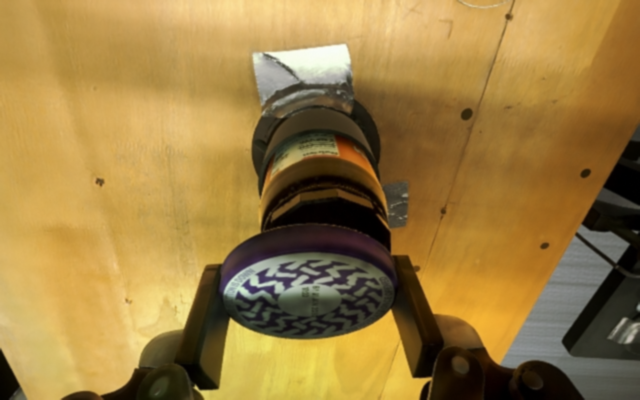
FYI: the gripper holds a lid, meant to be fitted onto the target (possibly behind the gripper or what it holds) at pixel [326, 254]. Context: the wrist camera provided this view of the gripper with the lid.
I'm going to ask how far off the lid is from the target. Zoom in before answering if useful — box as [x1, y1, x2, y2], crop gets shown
[130, 70, 460, 400]
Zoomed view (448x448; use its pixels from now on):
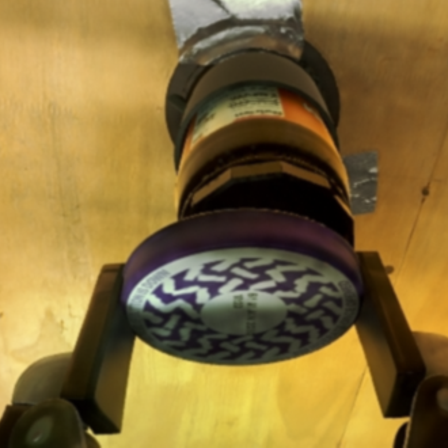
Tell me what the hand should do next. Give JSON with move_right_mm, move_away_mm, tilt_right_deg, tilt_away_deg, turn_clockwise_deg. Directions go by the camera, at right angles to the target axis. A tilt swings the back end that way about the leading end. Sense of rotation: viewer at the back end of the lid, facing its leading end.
{"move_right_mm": 8.1, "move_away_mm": 4.7, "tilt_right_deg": 1, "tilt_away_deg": -16, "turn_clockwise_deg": 0}
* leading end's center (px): (243, 285)
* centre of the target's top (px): (267, 251)
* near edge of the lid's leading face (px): (234, 207)
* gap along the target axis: 21.5 mm
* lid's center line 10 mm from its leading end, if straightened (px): (244, 311)
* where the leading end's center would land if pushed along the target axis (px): (242, 241)
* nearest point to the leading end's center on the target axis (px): (272, 296)
